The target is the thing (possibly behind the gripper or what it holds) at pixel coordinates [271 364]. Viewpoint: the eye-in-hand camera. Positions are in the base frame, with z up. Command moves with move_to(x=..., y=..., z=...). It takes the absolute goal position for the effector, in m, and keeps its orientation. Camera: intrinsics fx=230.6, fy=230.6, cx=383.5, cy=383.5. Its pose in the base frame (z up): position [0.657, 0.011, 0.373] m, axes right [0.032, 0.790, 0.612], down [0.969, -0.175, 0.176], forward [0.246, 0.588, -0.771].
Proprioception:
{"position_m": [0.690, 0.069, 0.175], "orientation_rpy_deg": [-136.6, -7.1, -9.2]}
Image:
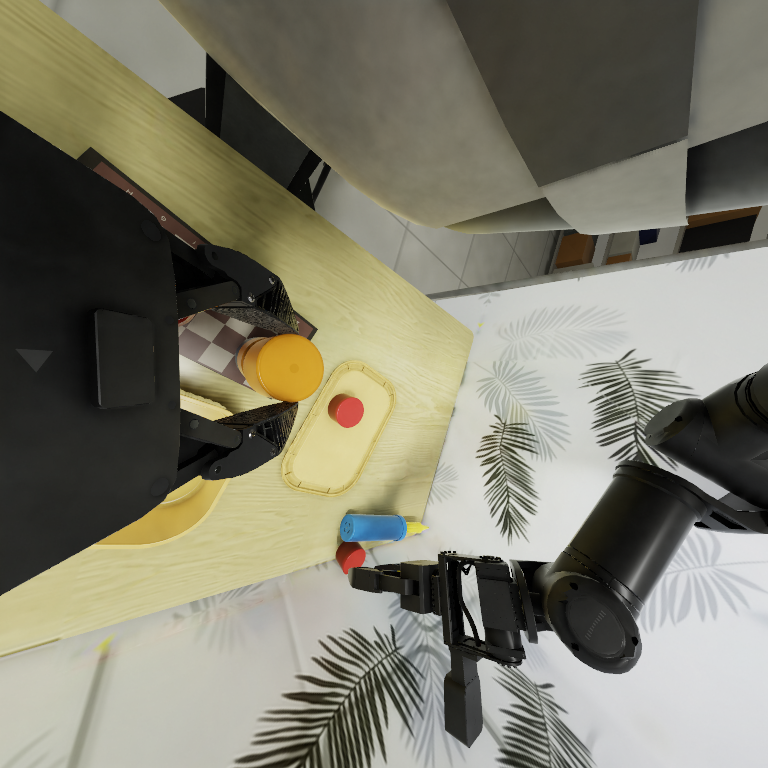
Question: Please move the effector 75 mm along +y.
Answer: move_to(x=0.690, y=0.144, z=0.175)
